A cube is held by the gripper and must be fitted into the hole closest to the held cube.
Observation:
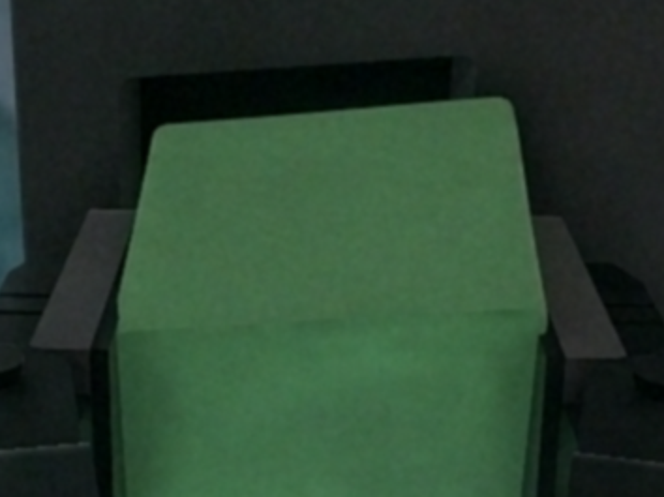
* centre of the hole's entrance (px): [292, 216]
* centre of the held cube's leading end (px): [330, 247]
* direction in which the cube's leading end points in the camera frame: [0.02, -0.49, 0.87]
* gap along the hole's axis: 3.1 mm
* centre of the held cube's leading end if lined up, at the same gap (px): [292, 228]
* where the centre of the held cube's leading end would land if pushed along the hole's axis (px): [329, 235]
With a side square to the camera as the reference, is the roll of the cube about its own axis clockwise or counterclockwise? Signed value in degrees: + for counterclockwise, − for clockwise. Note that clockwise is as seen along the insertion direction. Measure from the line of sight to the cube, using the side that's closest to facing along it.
-1
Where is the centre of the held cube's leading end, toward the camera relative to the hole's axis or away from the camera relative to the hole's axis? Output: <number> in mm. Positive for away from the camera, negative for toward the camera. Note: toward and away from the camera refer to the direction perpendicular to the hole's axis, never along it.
2.3
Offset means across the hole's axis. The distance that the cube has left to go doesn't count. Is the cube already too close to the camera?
No
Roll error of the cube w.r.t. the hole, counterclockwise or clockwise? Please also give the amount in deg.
1° counterclockwise
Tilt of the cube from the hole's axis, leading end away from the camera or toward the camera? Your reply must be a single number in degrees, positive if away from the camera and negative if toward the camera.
-6
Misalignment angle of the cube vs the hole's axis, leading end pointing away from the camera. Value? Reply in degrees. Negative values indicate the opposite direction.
-6
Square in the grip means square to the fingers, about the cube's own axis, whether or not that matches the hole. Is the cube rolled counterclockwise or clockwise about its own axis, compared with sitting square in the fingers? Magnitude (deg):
1° counterclockwise
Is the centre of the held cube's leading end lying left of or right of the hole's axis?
right
